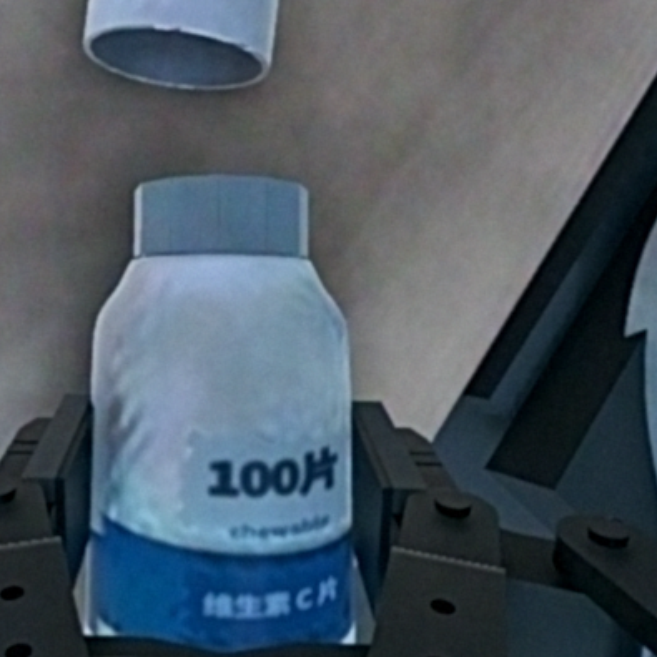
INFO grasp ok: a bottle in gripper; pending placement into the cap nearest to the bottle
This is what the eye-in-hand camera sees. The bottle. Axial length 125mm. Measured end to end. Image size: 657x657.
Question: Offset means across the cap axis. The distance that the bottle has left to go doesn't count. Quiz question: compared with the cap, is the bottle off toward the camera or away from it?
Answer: Toward it
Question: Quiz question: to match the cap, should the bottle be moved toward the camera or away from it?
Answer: Away from it
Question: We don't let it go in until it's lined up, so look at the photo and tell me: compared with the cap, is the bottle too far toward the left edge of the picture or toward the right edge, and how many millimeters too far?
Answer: Toward the right edge, 12.0 mm
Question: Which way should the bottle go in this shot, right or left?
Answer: It should go left.
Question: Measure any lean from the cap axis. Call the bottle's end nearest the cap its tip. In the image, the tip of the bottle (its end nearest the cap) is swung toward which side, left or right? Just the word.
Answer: left
